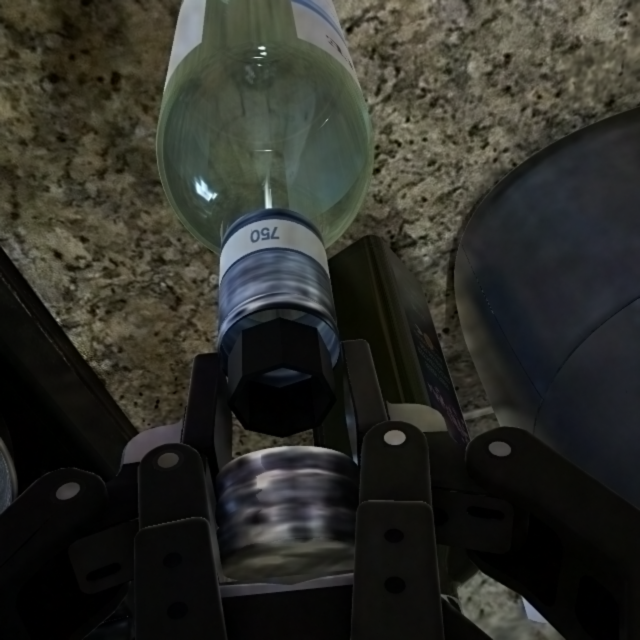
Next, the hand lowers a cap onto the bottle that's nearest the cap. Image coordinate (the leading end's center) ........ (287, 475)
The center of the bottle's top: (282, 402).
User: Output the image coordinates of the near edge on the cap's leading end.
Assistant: (285, 444)

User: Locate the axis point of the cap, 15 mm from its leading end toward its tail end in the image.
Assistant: (292, 548)

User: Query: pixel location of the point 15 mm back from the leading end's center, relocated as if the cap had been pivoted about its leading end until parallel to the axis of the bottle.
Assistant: (292, 539)

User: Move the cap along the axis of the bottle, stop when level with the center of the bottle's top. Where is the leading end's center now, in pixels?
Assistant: (283, 409)

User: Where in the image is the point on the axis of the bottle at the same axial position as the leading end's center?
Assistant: (287, 467)

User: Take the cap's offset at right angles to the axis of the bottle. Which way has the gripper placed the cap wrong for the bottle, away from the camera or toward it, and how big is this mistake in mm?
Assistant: Away from the camera, 2.5 mm.

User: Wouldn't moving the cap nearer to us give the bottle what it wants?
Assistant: Yes

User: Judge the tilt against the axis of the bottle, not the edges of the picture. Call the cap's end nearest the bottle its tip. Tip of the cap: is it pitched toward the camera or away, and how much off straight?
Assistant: Toward, 15.0°

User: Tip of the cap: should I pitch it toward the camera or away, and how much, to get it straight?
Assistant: Away, 15.0°
